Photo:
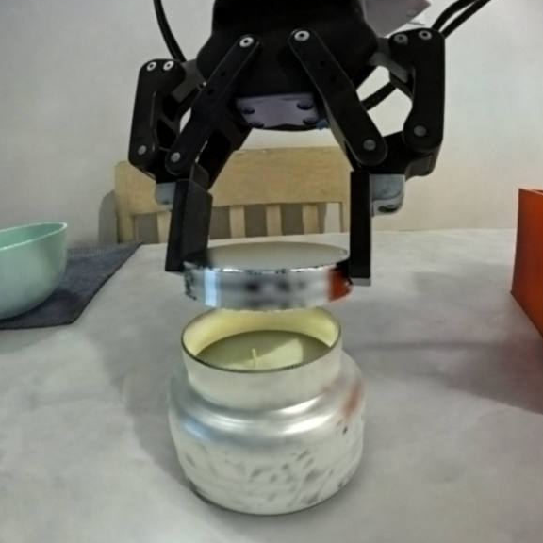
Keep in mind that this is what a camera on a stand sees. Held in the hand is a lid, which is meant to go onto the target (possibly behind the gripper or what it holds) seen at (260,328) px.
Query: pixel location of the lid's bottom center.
(268, 286)
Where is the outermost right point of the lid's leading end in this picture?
(351, 283)
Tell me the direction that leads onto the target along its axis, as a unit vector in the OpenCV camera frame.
[0.04, 0.95, 0.30]
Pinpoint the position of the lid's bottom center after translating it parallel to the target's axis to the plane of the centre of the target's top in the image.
(270, 316)
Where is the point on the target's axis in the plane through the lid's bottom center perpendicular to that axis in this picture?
(258, 296)
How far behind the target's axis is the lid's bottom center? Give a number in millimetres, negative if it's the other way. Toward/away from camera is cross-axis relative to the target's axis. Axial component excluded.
10.0
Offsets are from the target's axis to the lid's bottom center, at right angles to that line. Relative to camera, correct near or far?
Near
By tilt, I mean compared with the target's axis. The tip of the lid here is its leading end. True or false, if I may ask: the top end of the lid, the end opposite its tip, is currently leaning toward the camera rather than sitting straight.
False
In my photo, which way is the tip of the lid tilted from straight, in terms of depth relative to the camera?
Toward the camera
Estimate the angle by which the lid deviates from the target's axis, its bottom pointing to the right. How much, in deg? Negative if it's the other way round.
-1.6
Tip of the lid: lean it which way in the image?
Right
